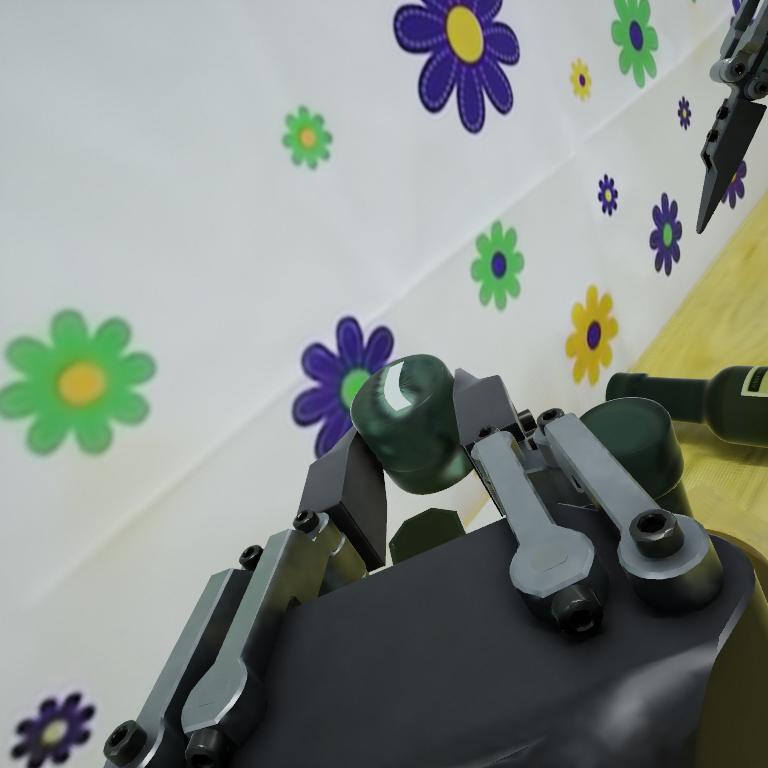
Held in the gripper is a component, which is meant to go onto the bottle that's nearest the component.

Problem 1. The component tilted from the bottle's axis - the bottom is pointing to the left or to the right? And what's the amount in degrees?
right, 5 degrees
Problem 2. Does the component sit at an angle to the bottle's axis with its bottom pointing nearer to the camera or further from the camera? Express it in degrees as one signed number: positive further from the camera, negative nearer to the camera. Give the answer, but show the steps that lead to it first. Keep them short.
If it were straight, the component would be seen about 57° from end-on
It's seen about 52° from end-on
Its tail end leans 57 - 52 = 5° nearer to the camera, so its bottom points further from the camera
Answer: +5
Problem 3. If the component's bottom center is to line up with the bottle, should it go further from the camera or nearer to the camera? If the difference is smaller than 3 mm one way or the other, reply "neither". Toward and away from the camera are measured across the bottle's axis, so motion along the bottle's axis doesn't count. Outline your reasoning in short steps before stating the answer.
Bottom at [440, 456], bottle at [425, 537]
Gap along the axis ≈ 23.4 mm
Pushed straight on, it lands at [468, 511]
Its miss has a component of 1.5 px further from the camera
Scale that way ≈ 2.06 px/mm
Offset = 1.5 / 2.06 = 0.7 mm
Answer: neither
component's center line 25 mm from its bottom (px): [401, 396]
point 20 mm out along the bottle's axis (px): [398, 491]
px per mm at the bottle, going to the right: 3.2
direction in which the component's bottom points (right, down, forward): [0.48, 0.72, 0.50]
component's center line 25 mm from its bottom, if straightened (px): [405, 389]
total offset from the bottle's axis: 16.0 mm
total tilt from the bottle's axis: 7 degrees
